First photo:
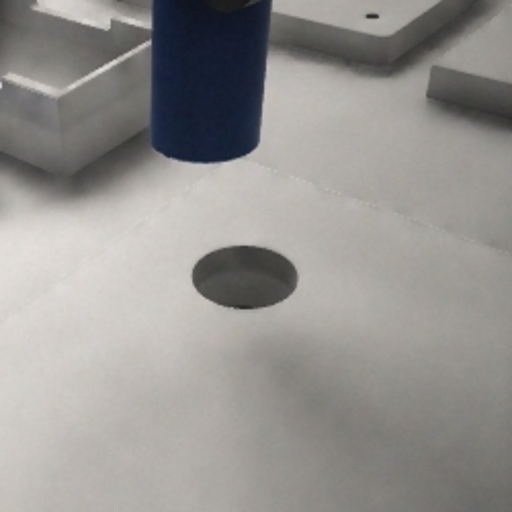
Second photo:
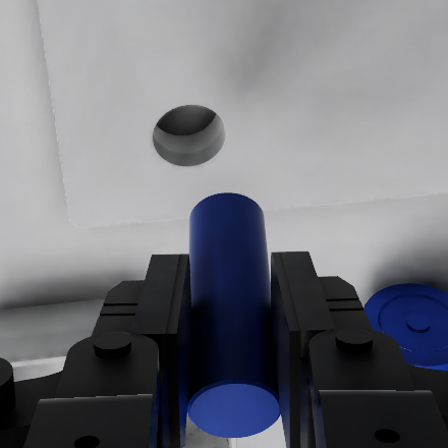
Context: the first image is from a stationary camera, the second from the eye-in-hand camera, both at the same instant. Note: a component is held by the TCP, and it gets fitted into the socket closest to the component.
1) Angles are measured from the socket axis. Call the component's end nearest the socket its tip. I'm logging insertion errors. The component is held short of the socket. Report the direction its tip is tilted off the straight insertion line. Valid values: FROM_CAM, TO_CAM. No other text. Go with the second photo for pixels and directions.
TO_CAM

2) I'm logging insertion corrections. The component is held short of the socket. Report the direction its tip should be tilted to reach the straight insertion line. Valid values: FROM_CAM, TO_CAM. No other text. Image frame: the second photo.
FROM_CAM

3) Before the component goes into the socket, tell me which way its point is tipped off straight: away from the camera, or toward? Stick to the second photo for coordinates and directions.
Toward

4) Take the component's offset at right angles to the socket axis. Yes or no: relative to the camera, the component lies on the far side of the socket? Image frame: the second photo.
Yes

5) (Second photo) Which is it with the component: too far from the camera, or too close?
Too far from the camera, 5.7 mm.

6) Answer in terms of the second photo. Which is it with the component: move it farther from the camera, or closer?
Move it closer to the camera, 5.7 mm.

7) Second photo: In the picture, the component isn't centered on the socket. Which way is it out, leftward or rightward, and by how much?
Rightward, 4.3 mm

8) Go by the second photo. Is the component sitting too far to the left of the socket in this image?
No

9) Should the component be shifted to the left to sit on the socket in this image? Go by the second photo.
Yes

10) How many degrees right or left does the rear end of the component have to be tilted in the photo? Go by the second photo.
7° right.

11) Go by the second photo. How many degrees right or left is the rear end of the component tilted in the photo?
7° left.
